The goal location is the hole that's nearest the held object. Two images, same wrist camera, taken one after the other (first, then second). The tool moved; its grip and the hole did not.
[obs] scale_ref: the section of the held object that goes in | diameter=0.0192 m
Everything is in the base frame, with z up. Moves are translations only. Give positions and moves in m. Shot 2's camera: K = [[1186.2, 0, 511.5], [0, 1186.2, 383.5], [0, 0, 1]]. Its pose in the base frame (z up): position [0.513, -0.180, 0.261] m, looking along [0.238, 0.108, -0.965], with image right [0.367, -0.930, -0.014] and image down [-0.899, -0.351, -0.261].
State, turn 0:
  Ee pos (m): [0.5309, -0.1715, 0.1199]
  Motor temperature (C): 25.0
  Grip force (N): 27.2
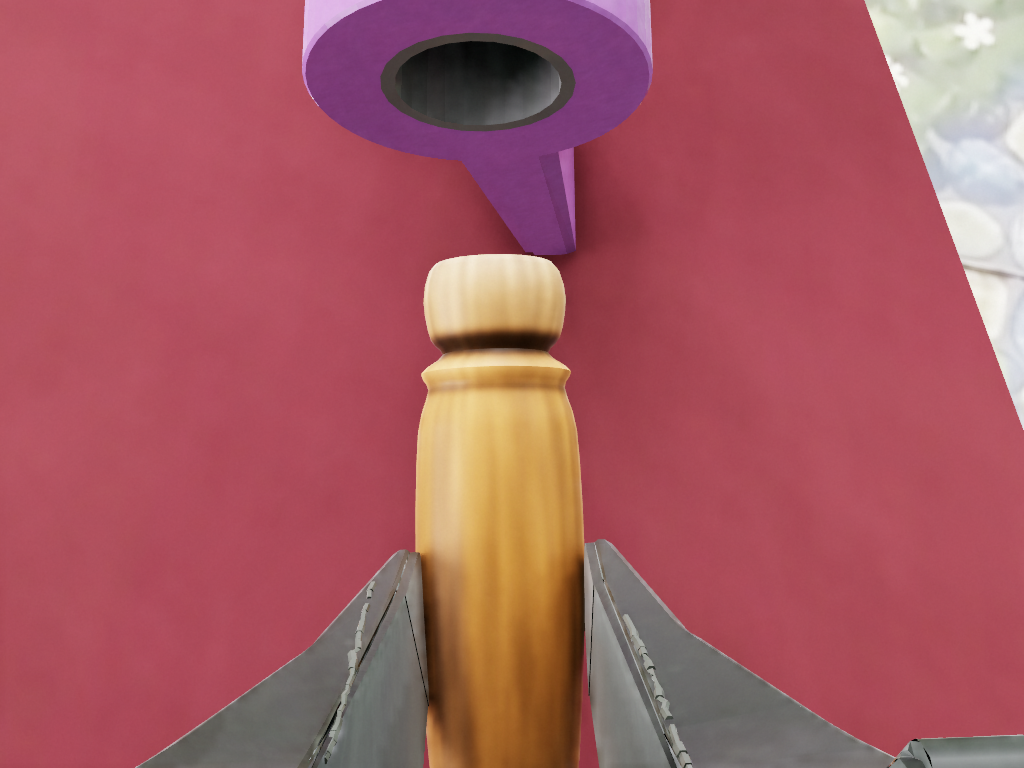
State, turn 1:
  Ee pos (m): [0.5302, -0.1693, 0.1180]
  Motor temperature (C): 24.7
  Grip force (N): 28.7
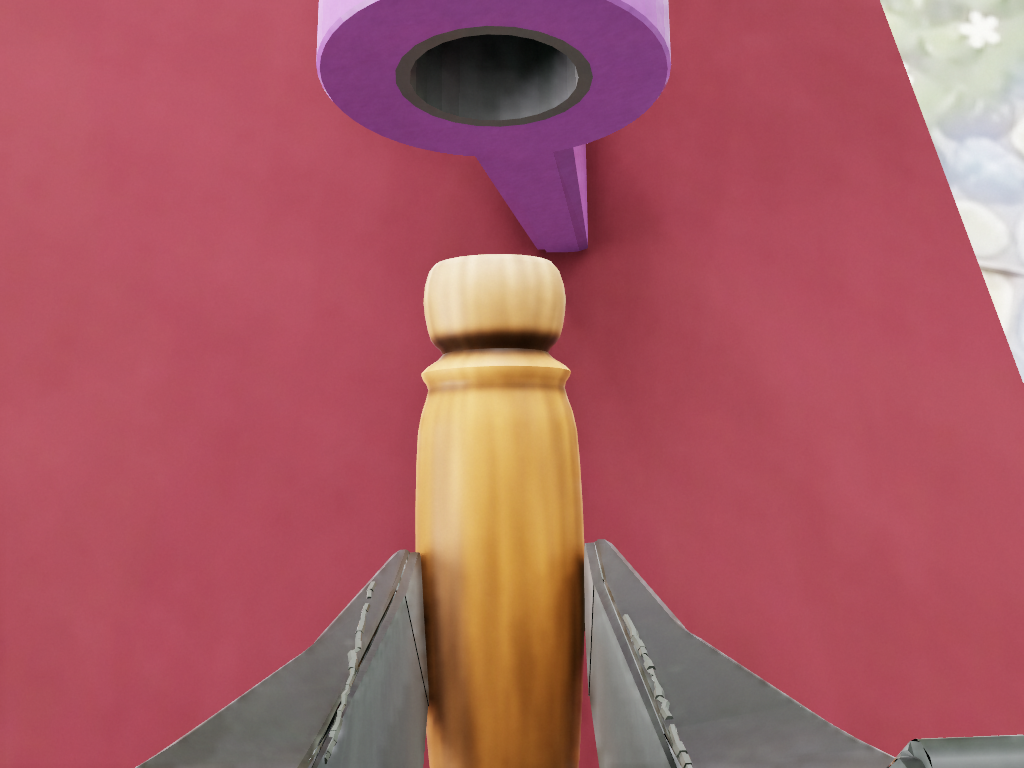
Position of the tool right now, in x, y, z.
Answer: [0.5302, -0.1693, 0.1180]
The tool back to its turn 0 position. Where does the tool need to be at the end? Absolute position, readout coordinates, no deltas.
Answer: [0.5309, -0.1715, 0.1199]
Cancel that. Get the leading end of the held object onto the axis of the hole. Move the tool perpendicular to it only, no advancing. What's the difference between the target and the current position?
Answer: [0.0000, 0.0001, -0.0062]
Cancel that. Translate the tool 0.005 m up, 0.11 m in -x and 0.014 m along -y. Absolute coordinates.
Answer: [0.4202, -0.1833, 0.1230]
